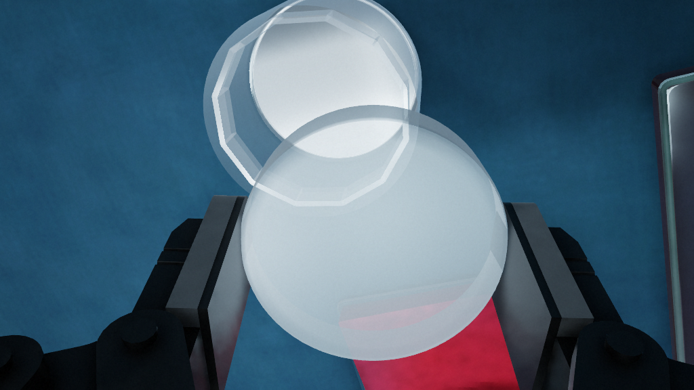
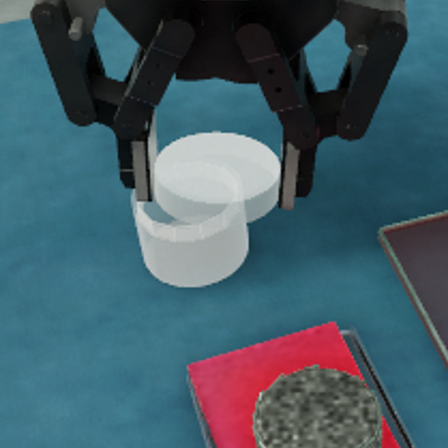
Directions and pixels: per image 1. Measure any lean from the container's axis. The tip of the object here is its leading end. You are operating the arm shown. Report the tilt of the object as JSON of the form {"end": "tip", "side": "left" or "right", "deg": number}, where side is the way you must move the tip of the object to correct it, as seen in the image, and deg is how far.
{"end": "tip", "side": "right", "deg": 5.0}
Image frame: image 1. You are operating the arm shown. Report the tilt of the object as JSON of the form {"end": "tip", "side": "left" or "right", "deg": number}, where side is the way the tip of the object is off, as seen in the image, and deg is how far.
{"end": "tip", "side": "left", "deg": 5.0}
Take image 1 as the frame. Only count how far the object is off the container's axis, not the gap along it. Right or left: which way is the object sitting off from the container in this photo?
right
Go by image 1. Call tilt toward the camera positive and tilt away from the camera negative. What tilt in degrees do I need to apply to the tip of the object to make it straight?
+6.4°
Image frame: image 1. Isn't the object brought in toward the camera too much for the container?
No
